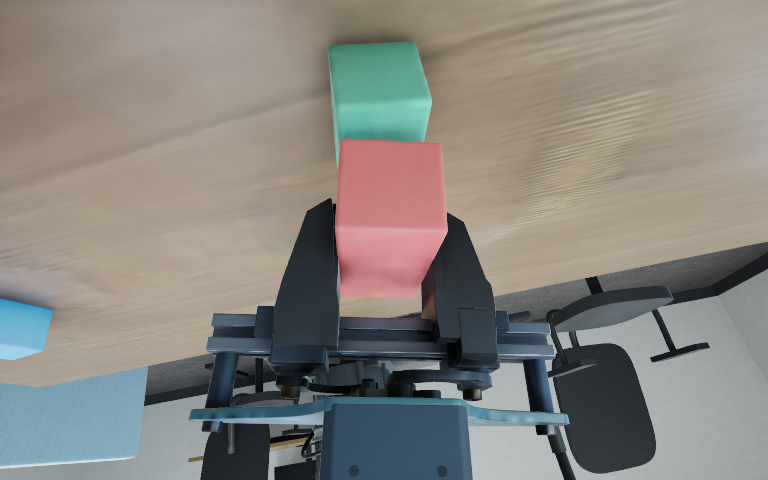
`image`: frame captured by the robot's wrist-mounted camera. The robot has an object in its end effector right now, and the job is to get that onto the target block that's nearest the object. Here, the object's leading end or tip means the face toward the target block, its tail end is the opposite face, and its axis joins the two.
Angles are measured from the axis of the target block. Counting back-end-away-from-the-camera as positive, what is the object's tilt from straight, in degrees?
2 degrees
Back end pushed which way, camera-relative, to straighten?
Toward the camera.
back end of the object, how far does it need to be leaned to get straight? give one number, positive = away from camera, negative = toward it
-2°
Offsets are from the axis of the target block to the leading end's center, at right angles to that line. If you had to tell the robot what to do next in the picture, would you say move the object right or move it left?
I'd say move it right.
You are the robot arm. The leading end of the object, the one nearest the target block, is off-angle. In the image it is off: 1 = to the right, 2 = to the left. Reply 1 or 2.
1
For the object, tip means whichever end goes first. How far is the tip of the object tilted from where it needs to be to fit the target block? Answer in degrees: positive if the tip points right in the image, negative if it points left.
+9°
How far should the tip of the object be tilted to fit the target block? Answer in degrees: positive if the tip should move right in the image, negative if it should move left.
-9°
